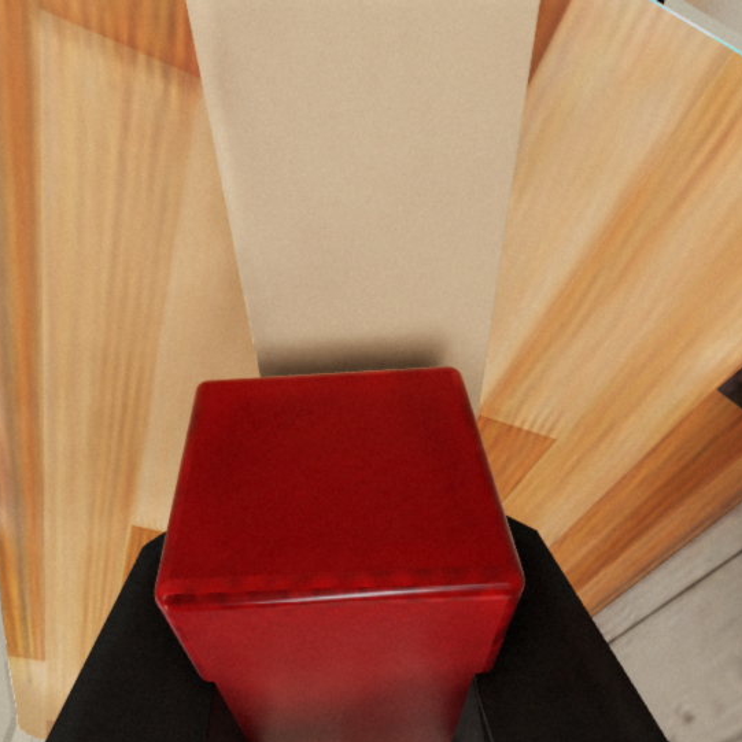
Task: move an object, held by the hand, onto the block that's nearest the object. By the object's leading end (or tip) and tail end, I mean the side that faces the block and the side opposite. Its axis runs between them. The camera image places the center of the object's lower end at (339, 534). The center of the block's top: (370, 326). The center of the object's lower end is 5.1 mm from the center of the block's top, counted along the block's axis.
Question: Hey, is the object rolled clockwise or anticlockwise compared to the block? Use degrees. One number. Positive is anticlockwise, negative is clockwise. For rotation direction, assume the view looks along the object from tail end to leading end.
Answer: -1

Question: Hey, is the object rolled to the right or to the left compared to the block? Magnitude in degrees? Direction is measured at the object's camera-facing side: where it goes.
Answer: 1° right

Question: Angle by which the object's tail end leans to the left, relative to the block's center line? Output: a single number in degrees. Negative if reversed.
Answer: 0

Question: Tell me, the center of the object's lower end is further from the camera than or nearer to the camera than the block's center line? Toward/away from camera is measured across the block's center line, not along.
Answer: further

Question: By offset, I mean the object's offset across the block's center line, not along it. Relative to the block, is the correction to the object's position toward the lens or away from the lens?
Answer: Toward the lens

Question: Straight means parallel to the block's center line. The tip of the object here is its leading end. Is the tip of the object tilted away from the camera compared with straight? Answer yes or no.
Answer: no

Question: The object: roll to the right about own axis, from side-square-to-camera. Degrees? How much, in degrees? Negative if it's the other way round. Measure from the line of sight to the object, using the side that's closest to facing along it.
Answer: -2
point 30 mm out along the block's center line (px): (396, 507)
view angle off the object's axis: 52°
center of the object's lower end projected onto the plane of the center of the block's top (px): (338, 510)
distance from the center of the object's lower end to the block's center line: 31.6 mm
